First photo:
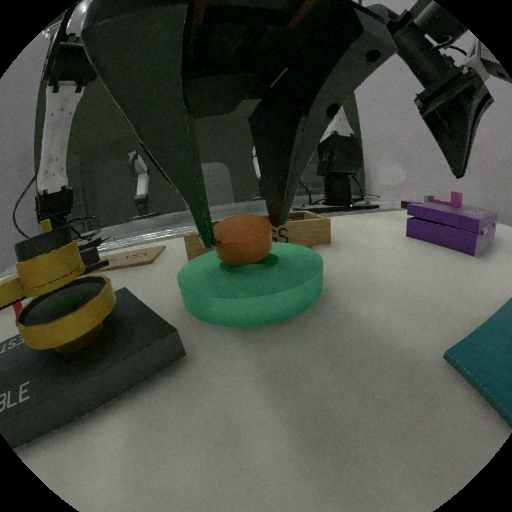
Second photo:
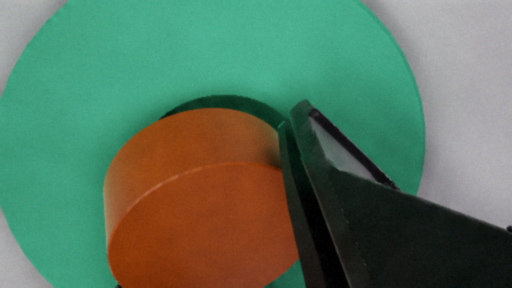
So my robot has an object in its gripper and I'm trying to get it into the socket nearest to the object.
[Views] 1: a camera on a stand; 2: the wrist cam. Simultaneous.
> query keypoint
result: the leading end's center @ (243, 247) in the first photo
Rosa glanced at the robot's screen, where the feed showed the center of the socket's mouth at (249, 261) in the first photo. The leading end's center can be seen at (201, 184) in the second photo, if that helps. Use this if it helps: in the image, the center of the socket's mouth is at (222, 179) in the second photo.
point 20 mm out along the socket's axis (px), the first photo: (245, 229)
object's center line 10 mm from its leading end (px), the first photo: (241, 233)
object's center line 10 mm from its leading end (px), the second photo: (211, 222)
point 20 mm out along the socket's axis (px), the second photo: (231, 232)
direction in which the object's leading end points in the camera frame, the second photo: [-0.27, -0.61, 0.74]
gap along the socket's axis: 7.8 mm
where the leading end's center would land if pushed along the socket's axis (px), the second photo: (199, 167)
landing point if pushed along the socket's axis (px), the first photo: (245, 259)
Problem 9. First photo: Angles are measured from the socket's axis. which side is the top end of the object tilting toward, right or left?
left
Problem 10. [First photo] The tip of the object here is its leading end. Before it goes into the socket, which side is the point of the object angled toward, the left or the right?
It's angled toward the right.
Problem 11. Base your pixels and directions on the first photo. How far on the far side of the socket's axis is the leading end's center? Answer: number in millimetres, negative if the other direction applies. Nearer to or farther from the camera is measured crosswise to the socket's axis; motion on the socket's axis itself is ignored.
5.3
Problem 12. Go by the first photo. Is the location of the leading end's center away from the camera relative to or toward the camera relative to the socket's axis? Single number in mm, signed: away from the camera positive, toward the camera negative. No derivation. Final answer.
5.3
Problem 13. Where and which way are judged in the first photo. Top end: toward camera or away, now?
toward
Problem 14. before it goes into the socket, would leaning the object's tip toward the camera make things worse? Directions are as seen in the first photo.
no
